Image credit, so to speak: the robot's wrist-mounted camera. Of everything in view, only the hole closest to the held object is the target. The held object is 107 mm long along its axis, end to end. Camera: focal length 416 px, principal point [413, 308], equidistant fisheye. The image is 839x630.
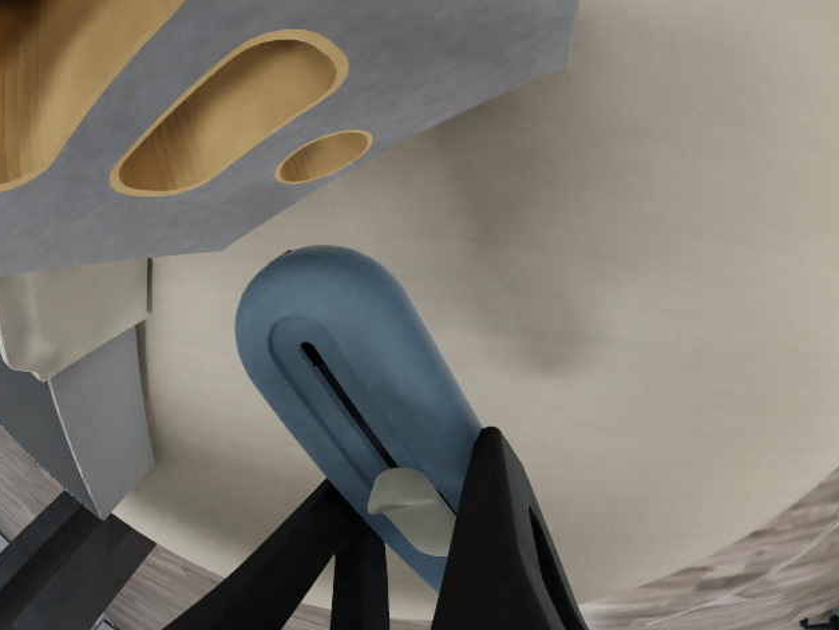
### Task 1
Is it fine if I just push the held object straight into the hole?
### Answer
No. Tilt the held object's back end 9 degrees left and 12 degrees closer to the camera, pivoting on its leading end. Move the held object 10 mm closer to the camera. Then slide it straight in.
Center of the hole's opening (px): [221, 126]
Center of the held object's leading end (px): [275, 258]
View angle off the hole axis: 59 degrees
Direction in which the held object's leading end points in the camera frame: [-0.47, -0.83, -0.28]
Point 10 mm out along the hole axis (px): [241, 185]
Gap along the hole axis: 19 mm
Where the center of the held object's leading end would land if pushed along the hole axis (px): [236, 153]
